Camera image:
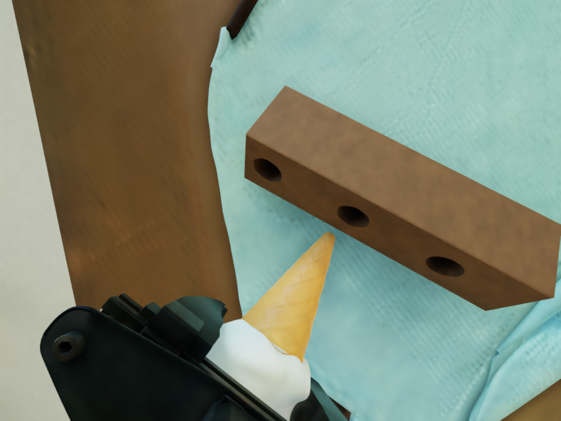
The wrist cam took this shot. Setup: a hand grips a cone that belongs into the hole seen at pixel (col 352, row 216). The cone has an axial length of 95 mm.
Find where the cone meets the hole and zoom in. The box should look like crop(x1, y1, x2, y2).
crop(230, 180, 400, 350)
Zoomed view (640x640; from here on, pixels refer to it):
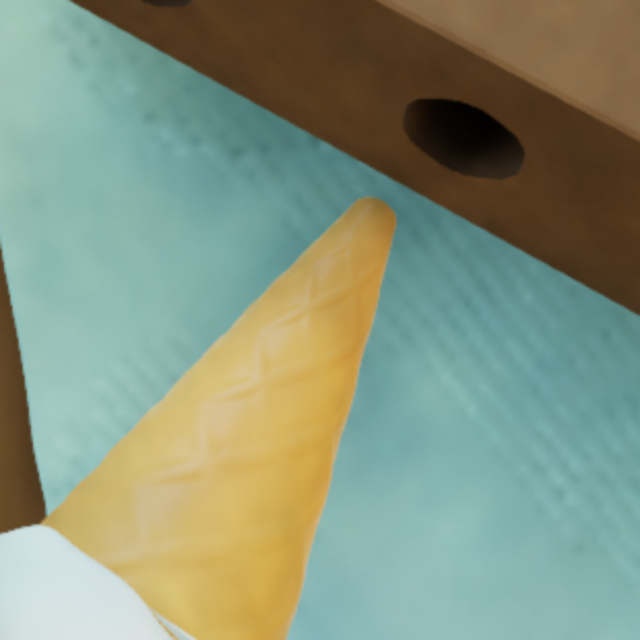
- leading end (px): (381, 202)
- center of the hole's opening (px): (462, 139)
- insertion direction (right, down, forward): [0.48, -0.76, 0.43]
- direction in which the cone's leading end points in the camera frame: [0.52, -0.78, 0.36]
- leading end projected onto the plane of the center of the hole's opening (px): (393, 180)
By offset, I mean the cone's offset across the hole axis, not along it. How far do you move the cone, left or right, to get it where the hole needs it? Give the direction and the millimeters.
4.9 mm right
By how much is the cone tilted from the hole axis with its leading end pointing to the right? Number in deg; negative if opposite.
2
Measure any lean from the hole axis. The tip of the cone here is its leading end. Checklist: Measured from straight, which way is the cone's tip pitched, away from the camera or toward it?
The tip is pitched 4° toward the camera.
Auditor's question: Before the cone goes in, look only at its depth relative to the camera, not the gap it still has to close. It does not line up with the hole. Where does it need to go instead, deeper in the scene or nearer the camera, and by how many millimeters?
Nearer the camera, 15.7 mm
